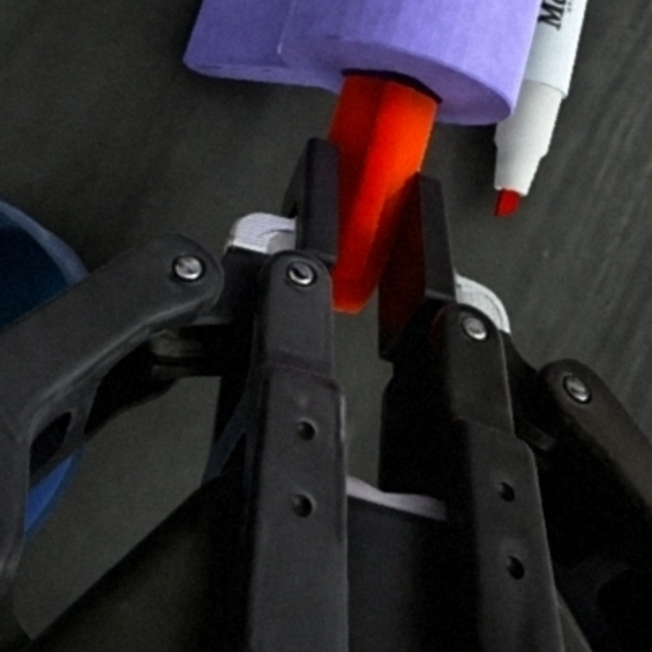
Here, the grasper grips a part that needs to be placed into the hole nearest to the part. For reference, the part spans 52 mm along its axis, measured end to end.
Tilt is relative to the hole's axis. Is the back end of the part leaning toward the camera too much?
Yes
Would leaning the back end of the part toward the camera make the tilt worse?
Yes
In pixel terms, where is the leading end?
(391, 90)
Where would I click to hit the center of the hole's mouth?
(392, 85)
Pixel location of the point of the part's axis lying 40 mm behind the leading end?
(344, 255)
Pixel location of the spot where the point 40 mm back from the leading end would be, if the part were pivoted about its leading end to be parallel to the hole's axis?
(344, 255)
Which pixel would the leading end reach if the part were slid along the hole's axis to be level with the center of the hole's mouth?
(392, 87)
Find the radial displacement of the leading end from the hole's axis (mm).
2 mm
